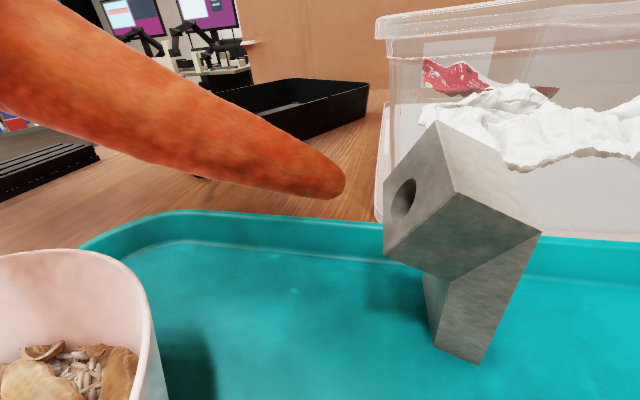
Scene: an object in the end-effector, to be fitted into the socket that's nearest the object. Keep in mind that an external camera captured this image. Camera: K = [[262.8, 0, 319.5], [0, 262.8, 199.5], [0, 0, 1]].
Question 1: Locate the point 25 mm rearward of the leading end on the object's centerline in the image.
(255, 149)
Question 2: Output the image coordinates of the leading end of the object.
(344, 189)
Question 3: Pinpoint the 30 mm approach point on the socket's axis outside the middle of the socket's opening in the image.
(310, 158)
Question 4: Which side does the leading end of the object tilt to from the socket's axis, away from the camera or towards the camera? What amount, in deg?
4.3 degrees away
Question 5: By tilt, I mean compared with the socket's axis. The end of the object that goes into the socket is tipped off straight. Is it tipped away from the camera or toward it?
away
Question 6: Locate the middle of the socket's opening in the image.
(403, 199)
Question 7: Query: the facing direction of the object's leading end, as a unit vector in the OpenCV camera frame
[0.90, 0.37, 0.23]
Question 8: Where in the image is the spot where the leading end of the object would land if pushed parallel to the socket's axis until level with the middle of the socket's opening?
(405, 215)
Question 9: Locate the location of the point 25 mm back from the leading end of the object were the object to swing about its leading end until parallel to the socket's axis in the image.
(255, 150)
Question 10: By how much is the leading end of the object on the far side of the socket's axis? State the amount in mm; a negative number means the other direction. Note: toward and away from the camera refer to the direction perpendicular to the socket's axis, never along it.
-5.7
